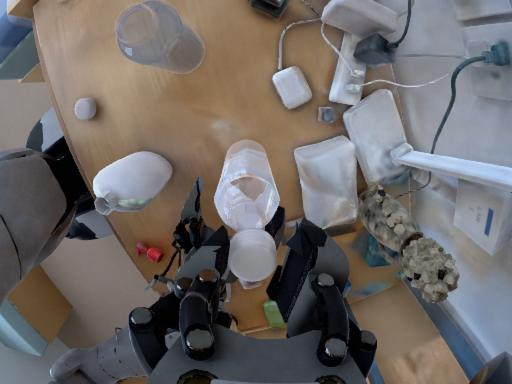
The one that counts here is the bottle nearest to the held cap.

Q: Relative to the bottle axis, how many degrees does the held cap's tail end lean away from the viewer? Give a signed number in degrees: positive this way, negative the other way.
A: -5
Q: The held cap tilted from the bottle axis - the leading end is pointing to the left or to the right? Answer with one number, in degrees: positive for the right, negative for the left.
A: 1
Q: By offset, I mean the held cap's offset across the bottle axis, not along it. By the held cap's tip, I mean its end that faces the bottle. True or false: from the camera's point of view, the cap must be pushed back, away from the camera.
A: True
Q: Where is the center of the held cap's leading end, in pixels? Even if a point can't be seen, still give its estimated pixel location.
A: (252, 248)
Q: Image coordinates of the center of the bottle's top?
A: (250, 224)
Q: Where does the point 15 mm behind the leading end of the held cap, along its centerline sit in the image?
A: (252, 261)
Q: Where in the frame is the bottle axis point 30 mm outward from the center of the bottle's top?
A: (251, 247)
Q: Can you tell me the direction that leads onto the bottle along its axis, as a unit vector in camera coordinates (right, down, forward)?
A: [-0.04, -0.38, 0.92]
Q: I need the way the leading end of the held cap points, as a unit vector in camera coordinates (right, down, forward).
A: [-0.03, -0.30, 0.95]
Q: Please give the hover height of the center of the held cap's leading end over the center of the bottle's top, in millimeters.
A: 35.3 mm
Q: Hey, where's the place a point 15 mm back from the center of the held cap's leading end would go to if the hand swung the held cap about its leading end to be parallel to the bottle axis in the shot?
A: (252, 263)
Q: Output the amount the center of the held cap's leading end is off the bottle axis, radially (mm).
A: 3.2 mm
